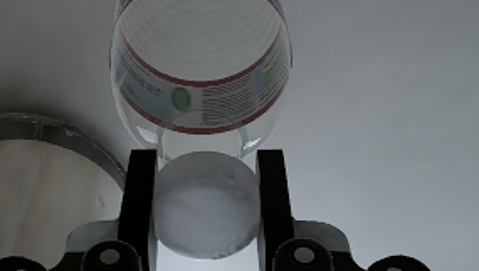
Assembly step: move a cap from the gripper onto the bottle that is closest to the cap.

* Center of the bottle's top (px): (201, 165)
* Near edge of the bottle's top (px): (201, 133)
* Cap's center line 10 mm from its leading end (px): (205, 219)
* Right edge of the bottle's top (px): (240, 165)
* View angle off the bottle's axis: 39 degrees
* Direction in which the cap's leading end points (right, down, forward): [0.01, -0.57, 0.82]
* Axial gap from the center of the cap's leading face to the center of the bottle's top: 20 mm
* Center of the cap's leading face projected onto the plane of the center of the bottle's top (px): (206, 146)
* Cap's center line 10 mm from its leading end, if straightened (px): (205, 219)
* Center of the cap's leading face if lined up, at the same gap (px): (200, 212)

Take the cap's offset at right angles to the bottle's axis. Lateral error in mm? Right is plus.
1 mm

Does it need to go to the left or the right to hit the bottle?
left

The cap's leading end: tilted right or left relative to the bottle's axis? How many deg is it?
0 degrees

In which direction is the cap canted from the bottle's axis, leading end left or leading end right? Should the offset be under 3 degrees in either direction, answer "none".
none

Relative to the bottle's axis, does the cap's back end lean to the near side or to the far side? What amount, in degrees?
0 degrees

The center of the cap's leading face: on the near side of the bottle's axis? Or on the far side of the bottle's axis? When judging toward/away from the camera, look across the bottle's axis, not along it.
Near side

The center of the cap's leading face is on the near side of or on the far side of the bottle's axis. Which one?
Near side
